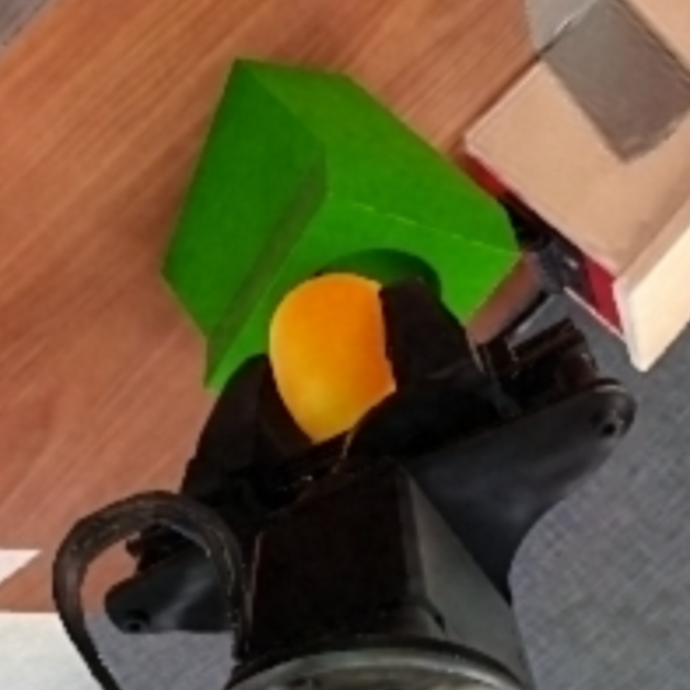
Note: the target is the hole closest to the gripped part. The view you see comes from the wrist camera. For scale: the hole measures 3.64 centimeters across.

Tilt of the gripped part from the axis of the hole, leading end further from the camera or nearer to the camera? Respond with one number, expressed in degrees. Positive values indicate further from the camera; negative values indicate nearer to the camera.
26
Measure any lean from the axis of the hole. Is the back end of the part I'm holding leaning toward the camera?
Yes.
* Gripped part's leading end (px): (339, 336)
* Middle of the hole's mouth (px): (373, 298)
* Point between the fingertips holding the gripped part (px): (345, 358)
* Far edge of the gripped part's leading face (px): (346, 396)
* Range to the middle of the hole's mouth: 20.9 cm
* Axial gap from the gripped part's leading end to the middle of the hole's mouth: 11.1 mm
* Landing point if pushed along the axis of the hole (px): (337, 304)
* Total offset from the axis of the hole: 9.5 mm
